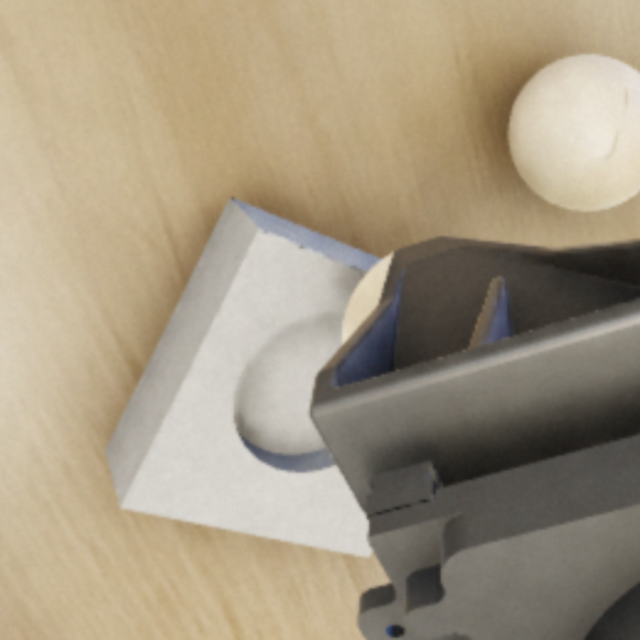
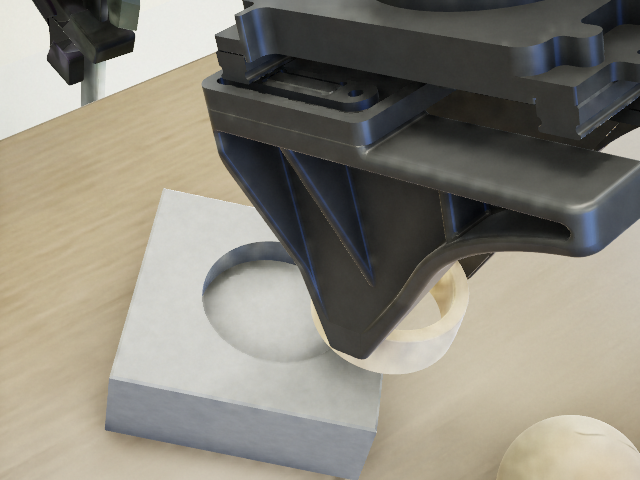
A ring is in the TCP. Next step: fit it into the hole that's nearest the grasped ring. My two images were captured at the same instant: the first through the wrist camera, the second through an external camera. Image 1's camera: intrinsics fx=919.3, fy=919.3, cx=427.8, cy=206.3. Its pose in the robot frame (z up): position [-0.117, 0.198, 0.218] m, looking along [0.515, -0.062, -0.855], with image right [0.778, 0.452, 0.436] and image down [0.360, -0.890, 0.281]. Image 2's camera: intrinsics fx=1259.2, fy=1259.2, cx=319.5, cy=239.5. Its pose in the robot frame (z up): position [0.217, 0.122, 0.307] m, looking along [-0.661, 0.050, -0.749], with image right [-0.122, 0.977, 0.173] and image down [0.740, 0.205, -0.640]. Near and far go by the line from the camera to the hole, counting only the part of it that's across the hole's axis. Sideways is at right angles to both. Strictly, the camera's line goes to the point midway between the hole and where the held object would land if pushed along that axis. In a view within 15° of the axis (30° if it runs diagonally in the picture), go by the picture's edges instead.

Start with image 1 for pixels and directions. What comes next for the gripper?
Move the ring 29.3 mm left and 4.4 mm away from the camera. Then guide it straight in.
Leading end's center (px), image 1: (422, 322)
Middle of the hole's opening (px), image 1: (320, 394)
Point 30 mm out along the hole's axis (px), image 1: (366, 456)
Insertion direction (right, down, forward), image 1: [-0.44, -0.28, 0.85]
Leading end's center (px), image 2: (383, 313)
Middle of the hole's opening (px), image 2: (277, 299)
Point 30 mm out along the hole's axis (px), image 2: (294, 231)
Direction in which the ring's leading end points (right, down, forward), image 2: [-0.18, 0.65, 0.74]
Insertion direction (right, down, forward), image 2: [-0.17, 0.64, 0.75]
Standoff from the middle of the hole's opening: 13.6 mm
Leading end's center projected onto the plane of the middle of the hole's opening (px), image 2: (372, 342)
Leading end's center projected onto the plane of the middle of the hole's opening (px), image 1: (398, 301)
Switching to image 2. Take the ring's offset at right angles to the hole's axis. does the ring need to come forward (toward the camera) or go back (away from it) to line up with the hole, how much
back, 4.9 mm
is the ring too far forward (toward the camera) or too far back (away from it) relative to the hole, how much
too far forward, 4.9 mm
